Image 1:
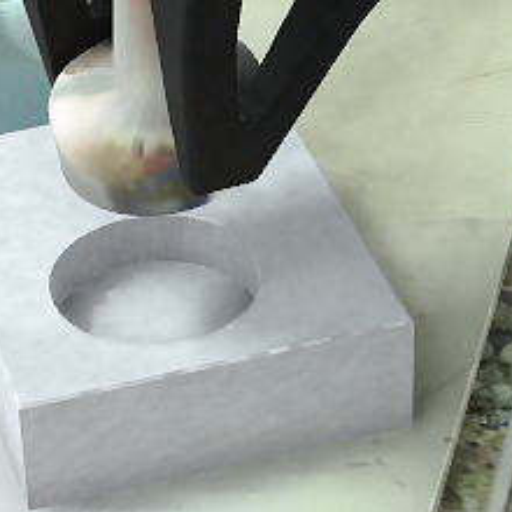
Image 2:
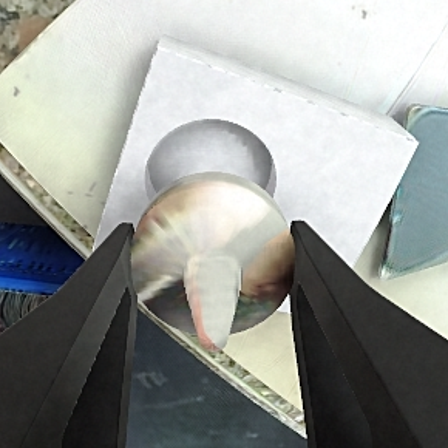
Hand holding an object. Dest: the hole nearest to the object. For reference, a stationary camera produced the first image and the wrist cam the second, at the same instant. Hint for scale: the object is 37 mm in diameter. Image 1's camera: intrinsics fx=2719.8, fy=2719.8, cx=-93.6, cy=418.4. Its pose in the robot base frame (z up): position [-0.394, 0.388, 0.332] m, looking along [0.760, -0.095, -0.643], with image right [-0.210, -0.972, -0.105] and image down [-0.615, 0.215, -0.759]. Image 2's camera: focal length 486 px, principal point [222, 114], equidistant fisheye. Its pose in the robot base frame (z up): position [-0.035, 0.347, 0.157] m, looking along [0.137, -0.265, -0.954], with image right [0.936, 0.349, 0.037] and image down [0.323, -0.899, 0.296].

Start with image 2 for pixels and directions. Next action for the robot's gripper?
Swing the object's rear end 8° away from the camera, pivoting on its leading end. Move the object 4 mm towards the camera. Then push it straight in.
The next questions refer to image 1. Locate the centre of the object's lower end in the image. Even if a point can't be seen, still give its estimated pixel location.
[165, 147]
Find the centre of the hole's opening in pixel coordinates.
[154, 278]
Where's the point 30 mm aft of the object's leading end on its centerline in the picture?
[138, 13]
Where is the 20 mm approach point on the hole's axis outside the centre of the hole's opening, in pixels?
[149, 188]
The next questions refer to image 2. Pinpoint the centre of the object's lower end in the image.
[212, 243]
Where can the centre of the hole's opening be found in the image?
[210, 182]
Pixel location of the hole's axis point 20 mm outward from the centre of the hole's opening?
[211, 215]
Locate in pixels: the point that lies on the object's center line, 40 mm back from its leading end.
[213, 338]
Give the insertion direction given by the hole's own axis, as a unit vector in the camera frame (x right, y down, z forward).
[-0.04, -0.30, 0.95]
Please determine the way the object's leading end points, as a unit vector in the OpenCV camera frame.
[-0.02, -0.15, 0.99]
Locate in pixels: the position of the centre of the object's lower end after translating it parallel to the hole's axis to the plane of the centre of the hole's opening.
[210, 194]
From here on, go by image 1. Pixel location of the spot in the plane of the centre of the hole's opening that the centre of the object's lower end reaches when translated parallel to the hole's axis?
[172, 269]
